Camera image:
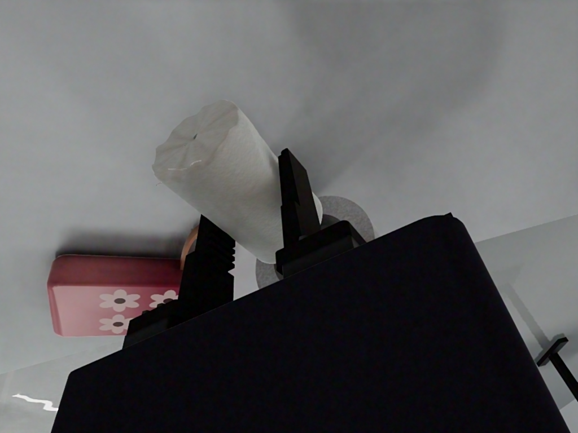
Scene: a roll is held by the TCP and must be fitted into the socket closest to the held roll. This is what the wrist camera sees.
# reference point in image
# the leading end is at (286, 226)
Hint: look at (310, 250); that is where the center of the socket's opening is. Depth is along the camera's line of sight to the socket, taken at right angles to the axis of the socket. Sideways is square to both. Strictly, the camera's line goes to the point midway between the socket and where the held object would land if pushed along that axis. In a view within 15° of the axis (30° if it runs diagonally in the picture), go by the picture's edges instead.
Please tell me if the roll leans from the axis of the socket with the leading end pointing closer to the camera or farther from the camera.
Closer

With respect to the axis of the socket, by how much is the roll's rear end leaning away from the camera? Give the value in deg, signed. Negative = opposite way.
6.2
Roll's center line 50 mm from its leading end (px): (221, 164)
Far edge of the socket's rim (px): (288, 229)
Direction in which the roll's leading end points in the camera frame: [0.55, 0.55, 0.63]
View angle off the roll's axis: 50.2 degrees
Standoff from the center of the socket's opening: 27 mm
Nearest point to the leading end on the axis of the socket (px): (285, 227)
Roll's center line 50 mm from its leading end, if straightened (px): (226, 168)
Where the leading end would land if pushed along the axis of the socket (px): (310, 250)
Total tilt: 6.2 degrees
